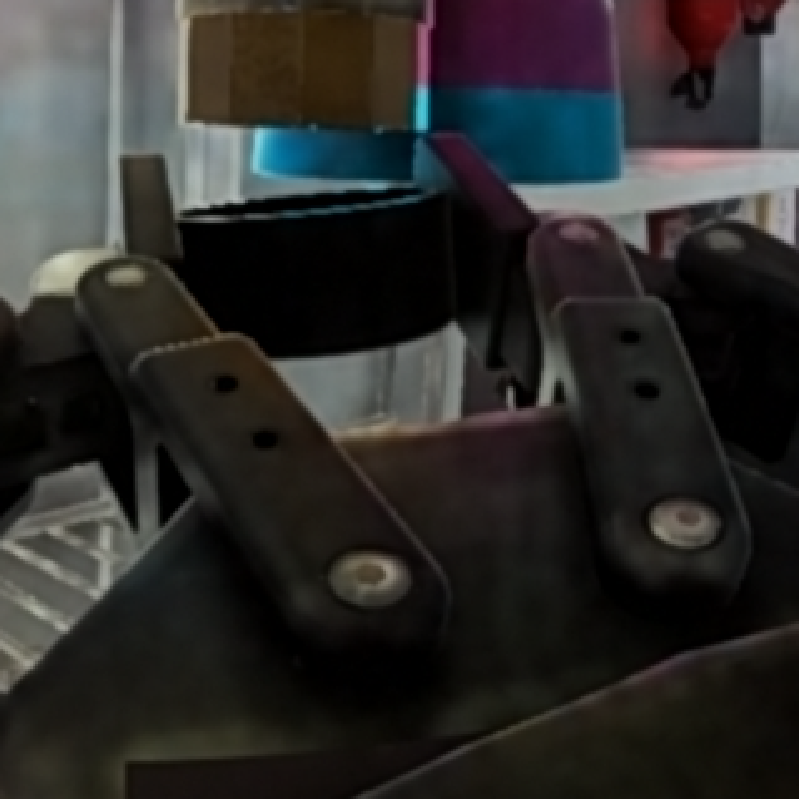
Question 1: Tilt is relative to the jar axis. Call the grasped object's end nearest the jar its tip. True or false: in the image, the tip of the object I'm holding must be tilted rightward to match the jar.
True
